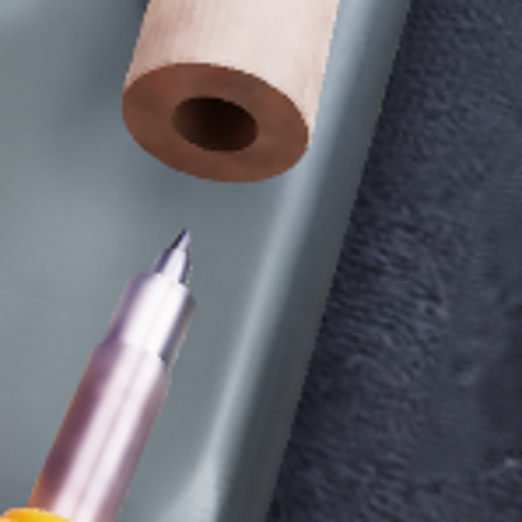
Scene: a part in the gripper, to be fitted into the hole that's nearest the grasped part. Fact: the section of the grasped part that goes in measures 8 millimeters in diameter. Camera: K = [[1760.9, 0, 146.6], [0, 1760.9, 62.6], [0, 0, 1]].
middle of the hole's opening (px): (214, 124)
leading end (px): (187, 231)
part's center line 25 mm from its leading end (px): (99, 445)
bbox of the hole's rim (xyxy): [171, 96, 257, 152]
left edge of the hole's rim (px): (171, 114)
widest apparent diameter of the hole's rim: 88 px
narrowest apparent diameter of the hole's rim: 53 px
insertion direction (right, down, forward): [0.21, -0.75, 0.62]
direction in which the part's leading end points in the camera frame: [0.33, -0.72, 0.60]
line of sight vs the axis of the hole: 53 degrees
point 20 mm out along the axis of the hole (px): (177, 279)
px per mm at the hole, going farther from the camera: 5.6
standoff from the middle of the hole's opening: 16.5 mm
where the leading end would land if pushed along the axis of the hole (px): (217, 105)
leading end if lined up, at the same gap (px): (184, 250)
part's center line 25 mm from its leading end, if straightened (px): (133, 454)
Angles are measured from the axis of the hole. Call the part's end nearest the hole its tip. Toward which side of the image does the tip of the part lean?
Right
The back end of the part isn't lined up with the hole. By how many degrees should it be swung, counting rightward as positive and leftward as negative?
+7°
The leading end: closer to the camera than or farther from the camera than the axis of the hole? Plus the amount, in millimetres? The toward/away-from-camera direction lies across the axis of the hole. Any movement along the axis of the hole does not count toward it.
closer, 3.5 mm
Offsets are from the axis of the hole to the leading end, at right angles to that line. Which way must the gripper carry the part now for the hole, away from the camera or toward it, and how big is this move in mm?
Away from the camera, 3.5 mm.
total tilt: 7 degrees
